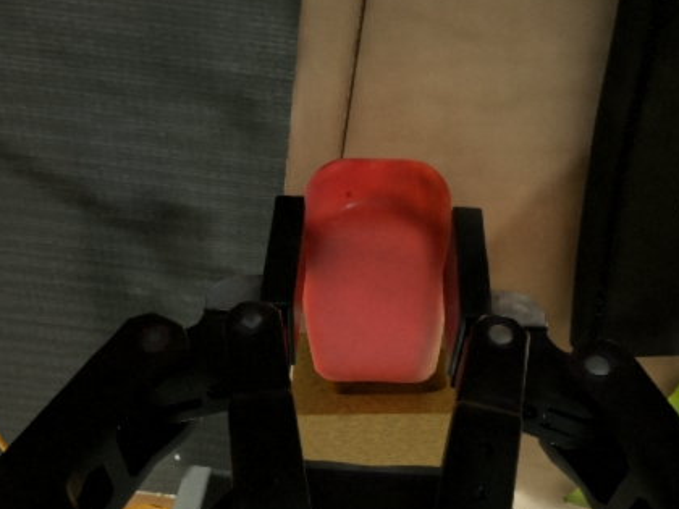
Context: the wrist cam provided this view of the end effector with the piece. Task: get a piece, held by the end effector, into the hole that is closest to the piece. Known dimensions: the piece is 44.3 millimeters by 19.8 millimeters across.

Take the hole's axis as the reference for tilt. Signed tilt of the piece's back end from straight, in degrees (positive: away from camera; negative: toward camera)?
-13°

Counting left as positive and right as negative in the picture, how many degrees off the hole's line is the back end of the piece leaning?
-3°

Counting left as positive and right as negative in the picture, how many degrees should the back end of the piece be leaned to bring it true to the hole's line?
3°

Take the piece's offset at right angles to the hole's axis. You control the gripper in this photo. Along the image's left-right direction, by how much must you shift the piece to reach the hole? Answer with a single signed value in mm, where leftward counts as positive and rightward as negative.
-3.8 mm

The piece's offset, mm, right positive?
-3.8 mm
